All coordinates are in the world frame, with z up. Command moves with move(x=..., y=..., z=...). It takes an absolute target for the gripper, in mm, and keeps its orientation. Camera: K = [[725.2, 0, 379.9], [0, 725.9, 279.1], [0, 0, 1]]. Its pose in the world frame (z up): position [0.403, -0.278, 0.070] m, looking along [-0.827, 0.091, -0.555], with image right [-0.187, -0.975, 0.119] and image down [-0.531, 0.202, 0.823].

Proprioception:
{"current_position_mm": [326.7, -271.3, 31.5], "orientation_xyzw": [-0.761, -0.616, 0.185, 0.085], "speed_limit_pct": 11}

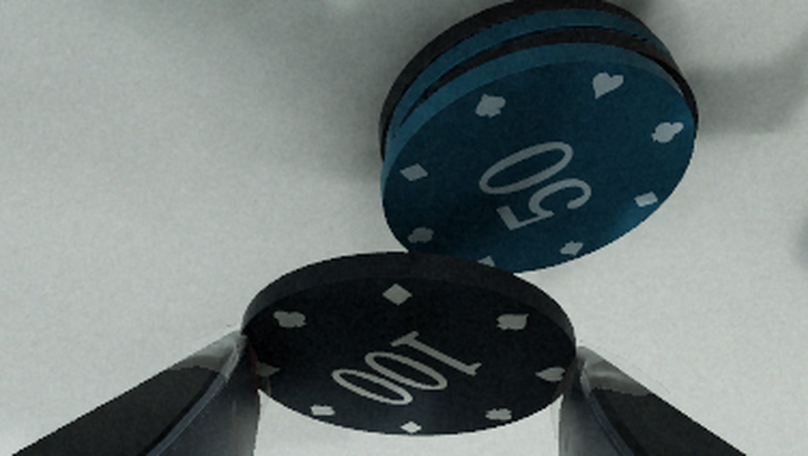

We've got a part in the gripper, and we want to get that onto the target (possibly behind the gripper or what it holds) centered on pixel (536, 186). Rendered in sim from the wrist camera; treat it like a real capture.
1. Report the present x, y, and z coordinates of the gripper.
[326.7, -271.3, 31.5]

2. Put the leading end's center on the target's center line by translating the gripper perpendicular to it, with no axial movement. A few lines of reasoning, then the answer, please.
Now at [326.7, -271.3, 31.5]
Move by [3.1, -19.5, 0.0]
x: 326.7 + 3.1 = 329.8
y: -271.3 - 19.5 = -290.8
z: 31.5 + 0.0 = 31.5
Answer: move(x=329.8, y=-290.8, z=31.5)
